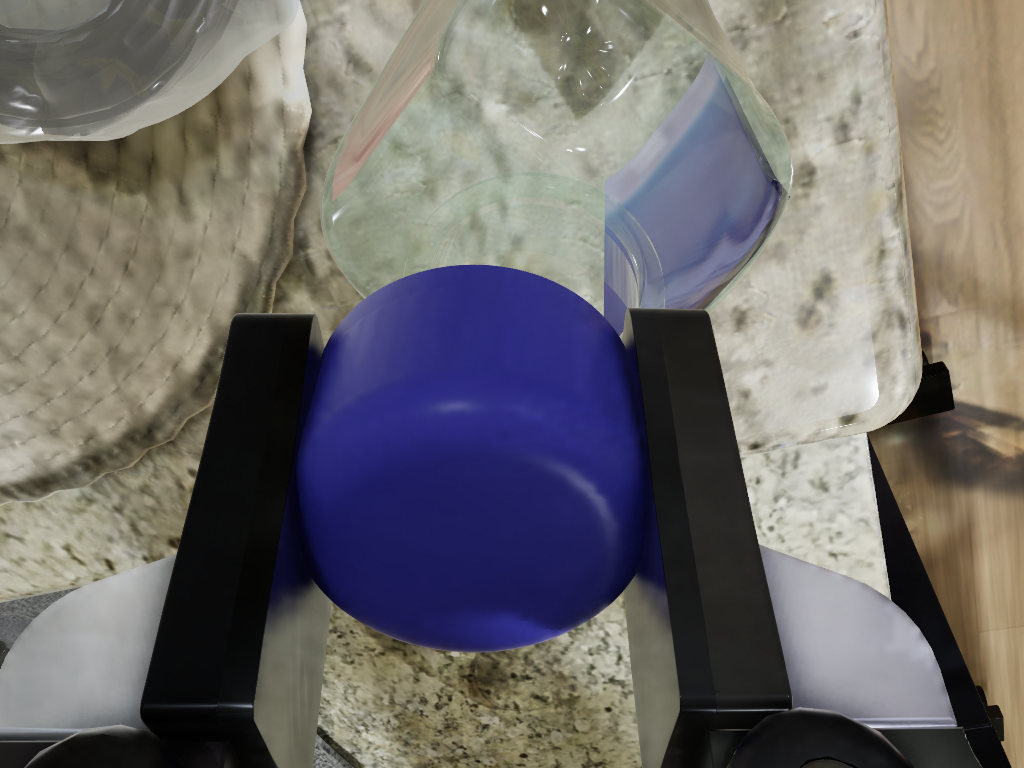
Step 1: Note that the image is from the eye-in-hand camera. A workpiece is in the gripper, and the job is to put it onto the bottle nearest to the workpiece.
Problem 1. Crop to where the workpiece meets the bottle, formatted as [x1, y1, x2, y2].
[270, 180, 760, 670]
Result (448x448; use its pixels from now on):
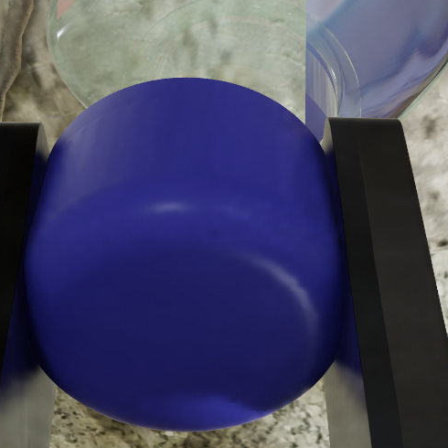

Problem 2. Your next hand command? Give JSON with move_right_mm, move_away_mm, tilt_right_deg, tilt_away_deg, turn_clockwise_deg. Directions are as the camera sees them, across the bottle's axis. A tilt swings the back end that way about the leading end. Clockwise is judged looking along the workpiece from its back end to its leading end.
{"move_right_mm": 3.8, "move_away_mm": -0.2, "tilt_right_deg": -7, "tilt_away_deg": -3, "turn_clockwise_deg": 0}
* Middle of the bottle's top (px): [230, 165]
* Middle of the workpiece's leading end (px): [188, 204]
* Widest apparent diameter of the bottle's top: 217 px
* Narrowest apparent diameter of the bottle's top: 186 px
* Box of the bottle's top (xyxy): [124, 64, 340, 253]
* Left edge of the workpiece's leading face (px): [42, 186]
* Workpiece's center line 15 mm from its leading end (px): [185, 302]
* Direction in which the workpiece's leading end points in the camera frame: [-0.01, -0.59, 0.81]
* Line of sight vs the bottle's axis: 31°
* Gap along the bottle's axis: 9 mm
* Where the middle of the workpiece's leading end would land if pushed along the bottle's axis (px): [198, 160]
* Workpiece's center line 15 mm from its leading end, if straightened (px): [168, 293]
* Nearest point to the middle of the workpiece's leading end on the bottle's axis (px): [223, 209]
